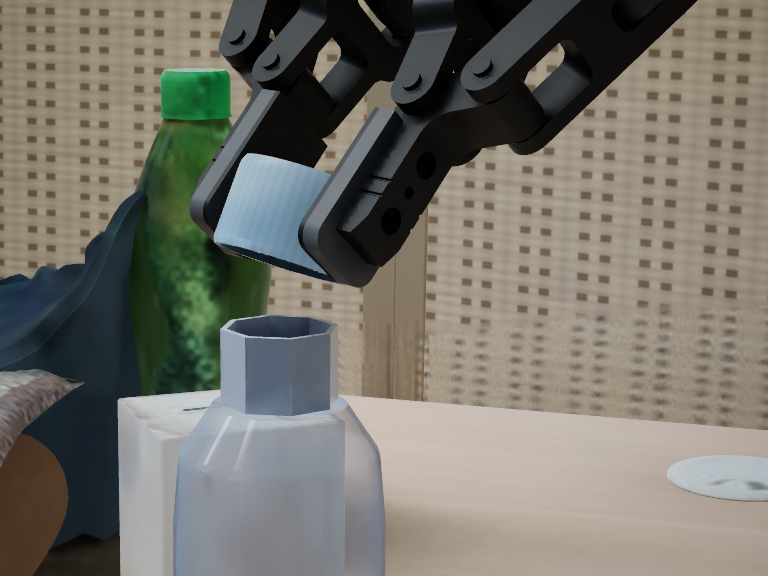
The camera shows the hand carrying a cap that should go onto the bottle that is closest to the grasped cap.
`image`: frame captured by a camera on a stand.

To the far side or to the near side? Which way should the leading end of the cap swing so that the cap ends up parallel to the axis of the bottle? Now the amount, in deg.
far side, 14 deg
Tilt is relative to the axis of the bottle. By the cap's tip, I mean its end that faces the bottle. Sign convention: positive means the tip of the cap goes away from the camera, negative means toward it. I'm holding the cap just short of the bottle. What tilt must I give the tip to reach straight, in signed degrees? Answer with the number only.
14
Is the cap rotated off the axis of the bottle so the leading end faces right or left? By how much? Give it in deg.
left, 18 deg
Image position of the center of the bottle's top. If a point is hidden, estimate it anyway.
(279, 326)
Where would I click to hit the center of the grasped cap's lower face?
(280, 263)
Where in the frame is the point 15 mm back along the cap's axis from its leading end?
(299, 203)
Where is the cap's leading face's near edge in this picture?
(285, 260)
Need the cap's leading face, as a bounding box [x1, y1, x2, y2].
[211, 241, 347, 285]
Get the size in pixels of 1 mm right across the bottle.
4.2
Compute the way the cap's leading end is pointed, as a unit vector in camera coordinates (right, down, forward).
[-0.30, 0.95, -0.07]
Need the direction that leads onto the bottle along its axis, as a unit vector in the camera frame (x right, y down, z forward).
[-0.01, 0.98, 0.19]
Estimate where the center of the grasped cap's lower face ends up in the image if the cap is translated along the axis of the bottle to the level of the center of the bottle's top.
(280, 326)
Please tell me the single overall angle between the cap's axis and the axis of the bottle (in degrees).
22 deg
